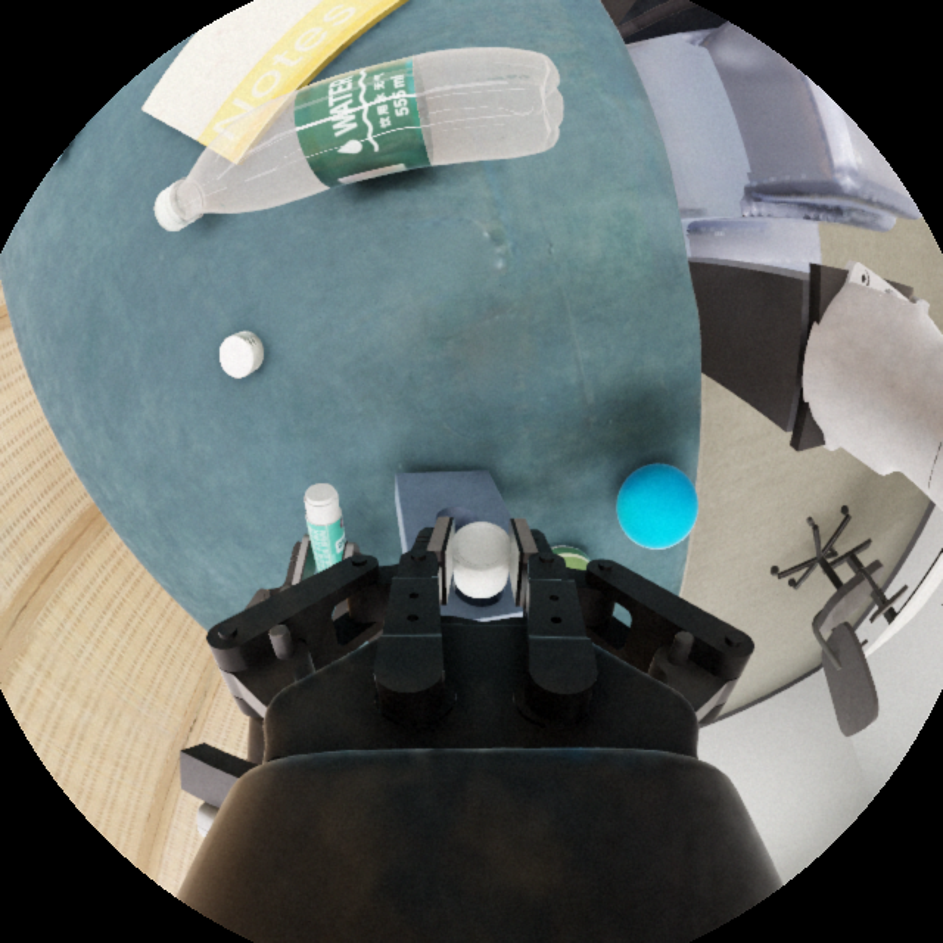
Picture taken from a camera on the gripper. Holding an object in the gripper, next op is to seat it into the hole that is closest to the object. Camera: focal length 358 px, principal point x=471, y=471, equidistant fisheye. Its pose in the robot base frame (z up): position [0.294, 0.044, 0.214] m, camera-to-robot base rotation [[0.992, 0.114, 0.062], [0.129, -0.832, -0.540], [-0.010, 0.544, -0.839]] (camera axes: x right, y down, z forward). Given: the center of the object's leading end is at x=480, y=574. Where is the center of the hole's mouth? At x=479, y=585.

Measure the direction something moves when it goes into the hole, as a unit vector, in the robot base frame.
[0.00, -1.00, 0.00]
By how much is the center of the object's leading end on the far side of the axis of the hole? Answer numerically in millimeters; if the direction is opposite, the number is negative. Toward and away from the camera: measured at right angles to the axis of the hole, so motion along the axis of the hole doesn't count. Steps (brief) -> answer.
Leading end at x=480, y=574, hole at x=479, y=585
Gap along the axis ≈ 12.5 mm
Pushed straight in, it lands at x=476, y=590
Its miss has a component of 5.3 px closer to the camera
Scale that way ≈ 1.55 px/mm
Offset = 5.3 / 1.55 = 3.4 mm
Answer: -3.4
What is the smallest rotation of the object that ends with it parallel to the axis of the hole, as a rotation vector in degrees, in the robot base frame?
[-11, 0, -8]
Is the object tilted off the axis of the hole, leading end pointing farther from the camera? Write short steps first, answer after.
Leading end at x=480, y=574
20 mm back along its center line: x=481, y=551
If it were straight, that would be at x=487, y=544
The difference has a component of 7.0 px closer to the camera
At about 1.64 px/mm, that's 7.0 / 1.64 = 4.3 mm
Its rear end leans asin(4.3 / 20) = 12° that way, so its leading end points farther from the camera
Answer: Yes
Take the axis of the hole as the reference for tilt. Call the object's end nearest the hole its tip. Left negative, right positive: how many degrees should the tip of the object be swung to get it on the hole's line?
-6°
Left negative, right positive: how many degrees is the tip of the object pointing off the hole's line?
6°
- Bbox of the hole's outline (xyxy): [453, 566, 504, 606]
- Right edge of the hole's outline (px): x=504, y=591
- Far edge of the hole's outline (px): x=483, y=567
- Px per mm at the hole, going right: 2.0
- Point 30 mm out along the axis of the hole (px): x=488, y=543
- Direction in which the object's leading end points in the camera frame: [0.01, 0.72, 0.69]
